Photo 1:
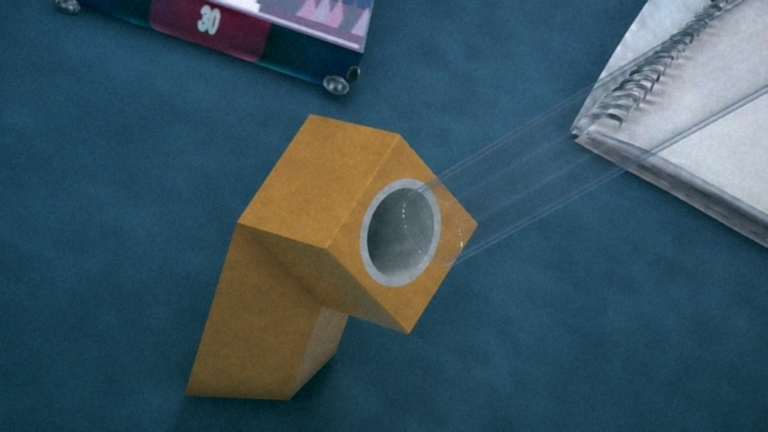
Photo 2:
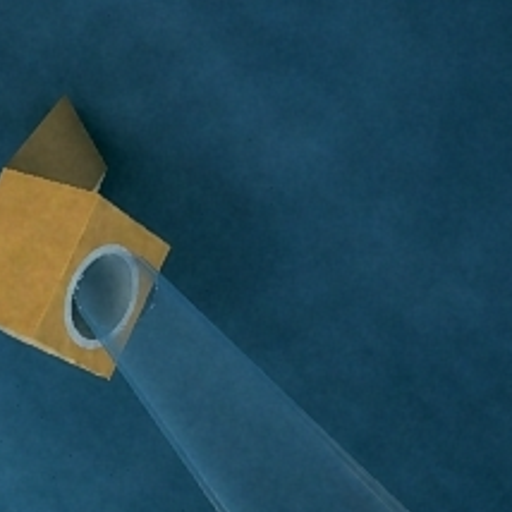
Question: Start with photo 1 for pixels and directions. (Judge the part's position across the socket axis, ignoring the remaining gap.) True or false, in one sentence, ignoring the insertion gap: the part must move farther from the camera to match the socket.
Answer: False, it must not move farther from the camera.
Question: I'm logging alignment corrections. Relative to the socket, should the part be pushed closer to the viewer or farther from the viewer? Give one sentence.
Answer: It should be pushed closer to the viewer.
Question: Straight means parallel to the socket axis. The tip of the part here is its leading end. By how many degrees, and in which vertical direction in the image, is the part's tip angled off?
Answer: 34° down
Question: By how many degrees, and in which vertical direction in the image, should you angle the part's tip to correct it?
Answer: 34° up
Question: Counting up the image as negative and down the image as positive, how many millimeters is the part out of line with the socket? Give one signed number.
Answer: -3 mm
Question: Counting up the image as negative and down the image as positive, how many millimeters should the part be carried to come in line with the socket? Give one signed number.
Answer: +3 mm
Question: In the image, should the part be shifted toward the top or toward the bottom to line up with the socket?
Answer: Toward the bottom
